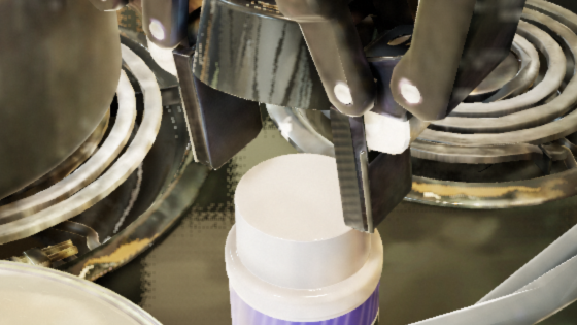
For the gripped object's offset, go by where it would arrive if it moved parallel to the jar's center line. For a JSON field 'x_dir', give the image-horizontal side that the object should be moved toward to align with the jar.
right

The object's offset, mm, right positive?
-5 mm

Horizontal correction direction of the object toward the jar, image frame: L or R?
R

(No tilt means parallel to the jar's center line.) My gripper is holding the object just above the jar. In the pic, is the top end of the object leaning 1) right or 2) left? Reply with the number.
1

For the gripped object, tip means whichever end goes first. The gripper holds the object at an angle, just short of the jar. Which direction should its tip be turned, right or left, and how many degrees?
Right, 10 degrees

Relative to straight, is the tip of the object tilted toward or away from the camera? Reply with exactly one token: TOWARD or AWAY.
TOWARD

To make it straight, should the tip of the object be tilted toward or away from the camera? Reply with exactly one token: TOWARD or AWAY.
AWAY

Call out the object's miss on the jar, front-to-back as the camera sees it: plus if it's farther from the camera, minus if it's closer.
-11 mm

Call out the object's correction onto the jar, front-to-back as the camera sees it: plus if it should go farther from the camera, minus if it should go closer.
+11 mm

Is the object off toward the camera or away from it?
toward
